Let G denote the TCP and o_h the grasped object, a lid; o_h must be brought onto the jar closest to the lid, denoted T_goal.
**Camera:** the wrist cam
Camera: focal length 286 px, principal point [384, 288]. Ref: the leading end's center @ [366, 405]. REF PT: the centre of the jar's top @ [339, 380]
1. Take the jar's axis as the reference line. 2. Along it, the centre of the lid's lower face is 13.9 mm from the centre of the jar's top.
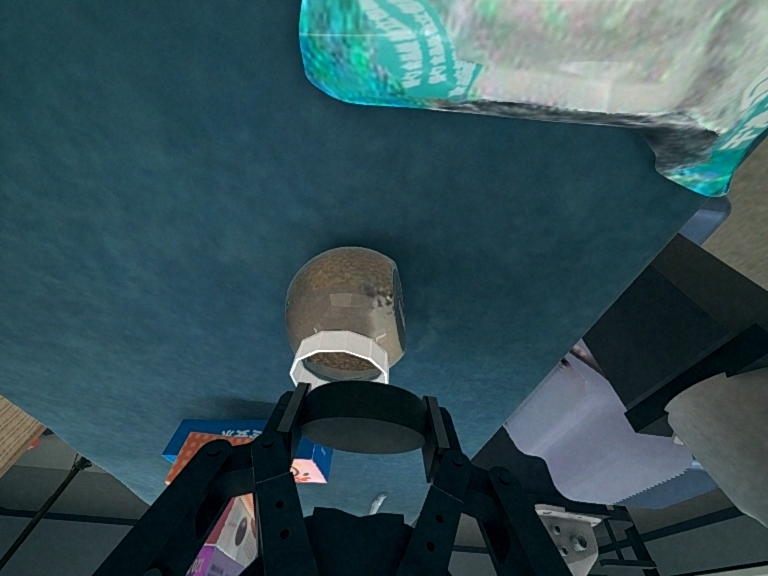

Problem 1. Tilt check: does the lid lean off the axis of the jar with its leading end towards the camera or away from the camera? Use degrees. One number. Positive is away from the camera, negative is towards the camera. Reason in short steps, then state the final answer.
Leading end at [366, 405]
10 mm back along its center line: [364, 424]
If it were straight, that would be at [364, 423]
The difference has a component of 1.2 px away from the camera
At about 0.87 px/mm, that's 1.2 / 0.87 = 1.4 mm
Its rear end leans asin(1.4 / 10) = 8° that way, so its leading end points towards the camera
Answer: -8
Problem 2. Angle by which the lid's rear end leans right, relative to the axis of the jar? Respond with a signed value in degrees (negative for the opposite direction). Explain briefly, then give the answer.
Leading end at [366, 405]
10 mm back along its center line: [364, 424]
If it were straight, that would be at [364, 423]
The difference has a component of 0.1 px left
At about 1.88 px/mm, that's 0.1 / 1.88 = 0.1 mm
Its rear end leans asin(0.1 / 10) = 1° that way, so its leading end points right
Answer: -1
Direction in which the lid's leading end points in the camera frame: [0.06, -0.74, 0.67]
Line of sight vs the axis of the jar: 59°
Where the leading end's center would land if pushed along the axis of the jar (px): [368, 383]
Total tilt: 8°
